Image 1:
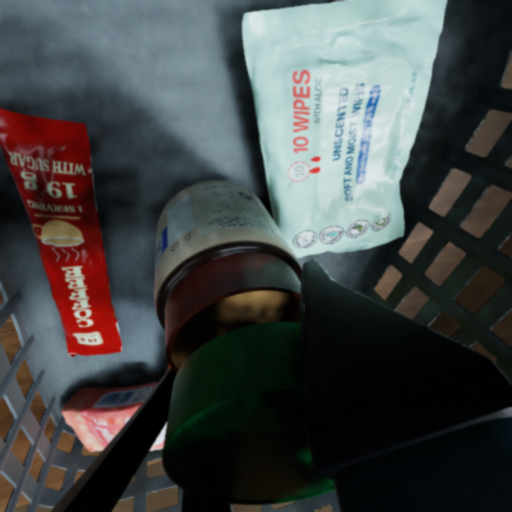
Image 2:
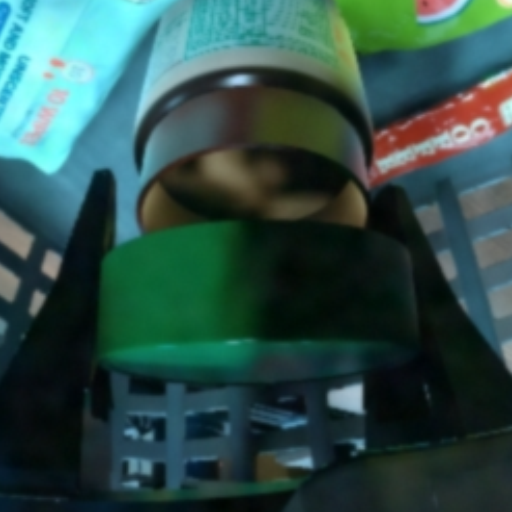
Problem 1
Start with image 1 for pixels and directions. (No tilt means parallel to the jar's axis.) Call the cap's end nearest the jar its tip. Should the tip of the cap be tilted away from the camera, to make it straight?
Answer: No

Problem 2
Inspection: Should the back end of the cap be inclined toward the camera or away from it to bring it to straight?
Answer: The back end should be inclined 10° away from the camera.

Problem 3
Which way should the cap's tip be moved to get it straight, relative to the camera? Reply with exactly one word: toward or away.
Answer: toward

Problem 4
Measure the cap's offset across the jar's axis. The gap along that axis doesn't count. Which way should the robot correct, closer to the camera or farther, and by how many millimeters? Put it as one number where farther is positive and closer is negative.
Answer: -5.1 mm

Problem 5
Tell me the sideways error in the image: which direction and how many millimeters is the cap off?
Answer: Right, 3.8 mm

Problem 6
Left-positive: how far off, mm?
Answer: -3.8 mm

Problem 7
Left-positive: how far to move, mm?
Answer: 3.8 mm

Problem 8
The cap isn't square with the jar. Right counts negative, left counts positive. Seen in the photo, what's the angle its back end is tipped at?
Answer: 9°

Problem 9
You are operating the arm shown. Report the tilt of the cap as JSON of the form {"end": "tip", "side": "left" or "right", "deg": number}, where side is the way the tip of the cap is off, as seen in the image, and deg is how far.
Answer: {"end": "tip", "side": "right", "deg": 9}
